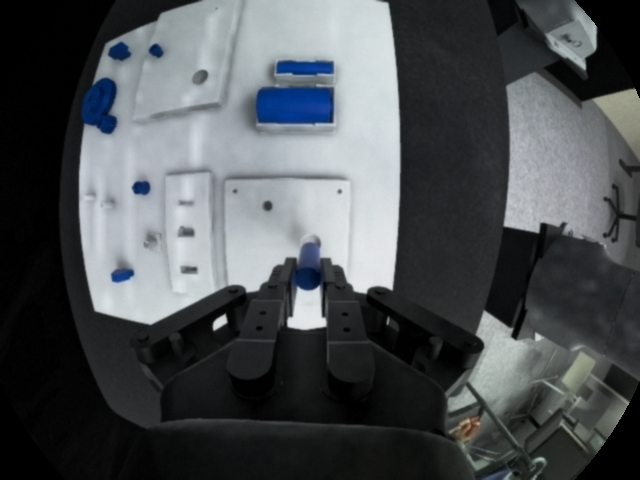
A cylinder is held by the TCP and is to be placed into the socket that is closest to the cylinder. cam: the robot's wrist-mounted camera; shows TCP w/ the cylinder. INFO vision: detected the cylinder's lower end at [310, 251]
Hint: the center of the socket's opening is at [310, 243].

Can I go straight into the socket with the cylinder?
No. Swing the cylinder's tail end 8 deg toward the top of the picture, pivoting on its leading end. Move the cylinder 3.3 mm toward the top of the picture. Then push it straight in.
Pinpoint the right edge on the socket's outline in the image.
[320, 243]
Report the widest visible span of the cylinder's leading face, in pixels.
20
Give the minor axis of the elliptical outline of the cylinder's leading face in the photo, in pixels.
19
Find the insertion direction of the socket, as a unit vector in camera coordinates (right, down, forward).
[-0.04, -0.16, 0.99]
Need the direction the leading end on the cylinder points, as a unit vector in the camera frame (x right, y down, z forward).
[-0.01, -0.30, 0.95]
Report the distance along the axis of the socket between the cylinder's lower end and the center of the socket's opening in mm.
Unclear from nearly end-on: about 7 to 29 mm. A side view would help.
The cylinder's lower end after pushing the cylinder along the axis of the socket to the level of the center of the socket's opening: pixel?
[310, 247]
